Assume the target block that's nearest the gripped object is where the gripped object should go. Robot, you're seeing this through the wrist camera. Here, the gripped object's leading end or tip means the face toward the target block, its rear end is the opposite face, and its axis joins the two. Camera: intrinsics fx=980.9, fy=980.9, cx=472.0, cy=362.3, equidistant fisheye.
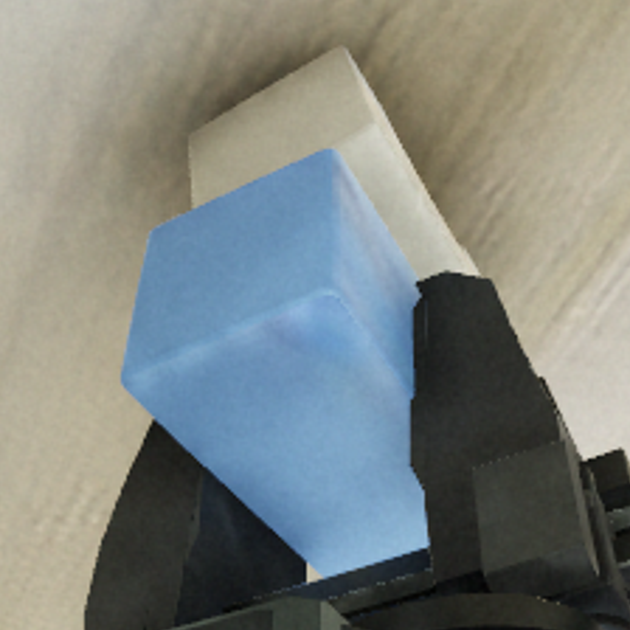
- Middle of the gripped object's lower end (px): [345, 333]
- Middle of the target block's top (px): [387, 324]
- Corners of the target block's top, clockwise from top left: [191, 232], [380, 122], [543, 397], [393, 476]
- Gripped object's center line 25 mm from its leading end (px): [349, 469]
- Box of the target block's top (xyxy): [191, 122, 543, 476]
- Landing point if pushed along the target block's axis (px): [340, 315]
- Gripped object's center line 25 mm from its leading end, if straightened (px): [380, 454]
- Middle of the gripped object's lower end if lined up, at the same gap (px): [393, 342]

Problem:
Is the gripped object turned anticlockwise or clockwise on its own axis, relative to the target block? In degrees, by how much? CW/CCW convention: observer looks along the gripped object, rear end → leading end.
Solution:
0 degrees

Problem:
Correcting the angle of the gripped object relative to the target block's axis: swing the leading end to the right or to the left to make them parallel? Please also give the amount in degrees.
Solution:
Left, 10 degrees

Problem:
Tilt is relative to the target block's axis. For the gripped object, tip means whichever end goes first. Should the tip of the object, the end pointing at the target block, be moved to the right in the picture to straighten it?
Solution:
No

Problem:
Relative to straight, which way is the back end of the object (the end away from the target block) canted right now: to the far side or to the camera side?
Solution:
Far side

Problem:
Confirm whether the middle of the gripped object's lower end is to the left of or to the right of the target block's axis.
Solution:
Left

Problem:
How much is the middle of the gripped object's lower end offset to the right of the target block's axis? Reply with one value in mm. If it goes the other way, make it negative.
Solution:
-6

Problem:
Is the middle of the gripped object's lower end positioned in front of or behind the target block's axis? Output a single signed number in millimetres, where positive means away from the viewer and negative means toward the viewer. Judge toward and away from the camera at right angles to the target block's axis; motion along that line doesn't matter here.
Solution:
-4

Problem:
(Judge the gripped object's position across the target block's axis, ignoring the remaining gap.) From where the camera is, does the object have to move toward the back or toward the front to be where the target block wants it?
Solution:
back

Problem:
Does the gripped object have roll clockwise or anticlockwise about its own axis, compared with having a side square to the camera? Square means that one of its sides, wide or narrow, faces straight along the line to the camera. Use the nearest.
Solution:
Anticlockwise
